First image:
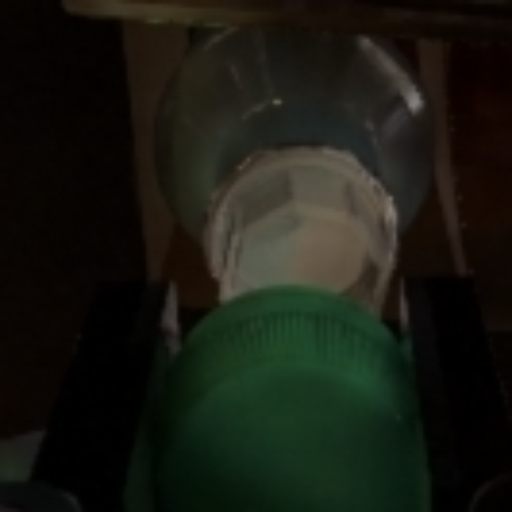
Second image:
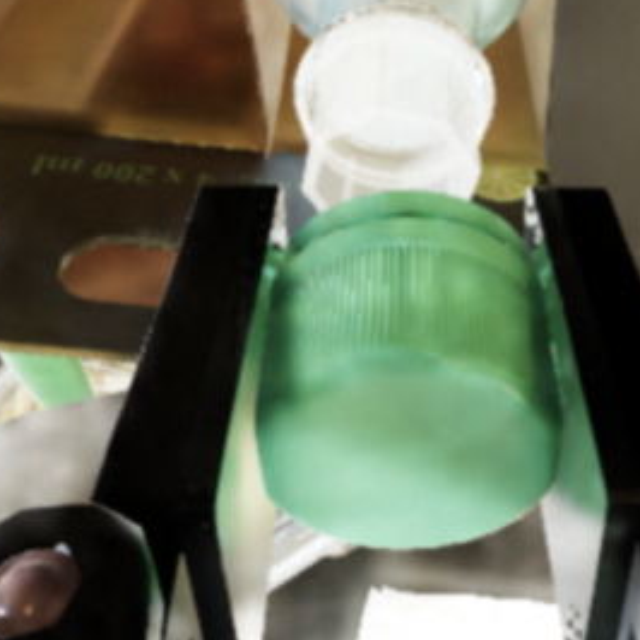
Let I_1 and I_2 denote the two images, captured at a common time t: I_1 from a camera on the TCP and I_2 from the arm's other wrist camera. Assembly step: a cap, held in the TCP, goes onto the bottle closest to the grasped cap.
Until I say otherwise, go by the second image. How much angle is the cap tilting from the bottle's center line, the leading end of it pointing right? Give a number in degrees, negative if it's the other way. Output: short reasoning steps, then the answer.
Leading end at (406, 293)
10 mm back along its center line: (407, 376)
If it were straight, that would be at (404, 376)
The difference has a component of 2.8 px right
At about 11.8 px/mm, that's 2.8 / 11.8 = 0.2 mm
Its rear end leans asin(0.2 / 10) = 1° that way, so its leading end points left
So: -1
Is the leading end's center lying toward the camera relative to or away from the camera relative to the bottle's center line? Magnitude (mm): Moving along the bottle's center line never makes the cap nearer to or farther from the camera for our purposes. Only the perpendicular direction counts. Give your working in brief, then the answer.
The second image: leading end at (406, 293), bottle at (390, 181)
The first image: leading end at (290, 398), bottle at (305, 283)
Let g be the gap along the axis, d the offset away from the second image's camera, and s the offset to the right in the second image
s ≈ 2.1 mm
In the second image it looks 10.4 mm out along the axis: 0.6 g + 0.8 d - 0.01 s = 10.4
In the first image it looks 11.5 mm out along the axis: 0.35 g - 0.94 d - 0.06 s = 11.5
Solving: g = 22.6 mm, d = -3.9 mm
So: toward, 3.9 mm
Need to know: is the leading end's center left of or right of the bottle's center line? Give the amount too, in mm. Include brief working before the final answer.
Leading end at (406, 293), bottle at (390, 181)
Gap along the axis ≈ 22.5 mm
Pushed straight on, it lands at (409, 153)
Its miss has a component of 18.1 px right
Scale that way ≈ 8.72 px/mm
Offset = 18.1 / 8.72 = 2.1 mm
So: right, 2.1 mm
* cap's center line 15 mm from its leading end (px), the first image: (288, 471)
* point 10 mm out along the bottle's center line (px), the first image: (308, 315)
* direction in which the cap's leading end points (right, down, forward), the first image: [-0.06, -0.28, 0.96]
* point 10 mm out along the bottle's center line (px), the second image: (387, 237)
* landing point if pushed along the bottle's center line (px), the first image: (288, 315)
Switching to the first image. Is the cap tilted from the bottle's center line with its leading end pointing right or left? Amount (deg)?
right, 1°
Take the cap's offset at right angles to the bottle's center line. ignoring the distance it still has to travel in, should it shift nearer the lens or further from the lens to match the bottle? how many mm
nearer the lens, 3.9 mm
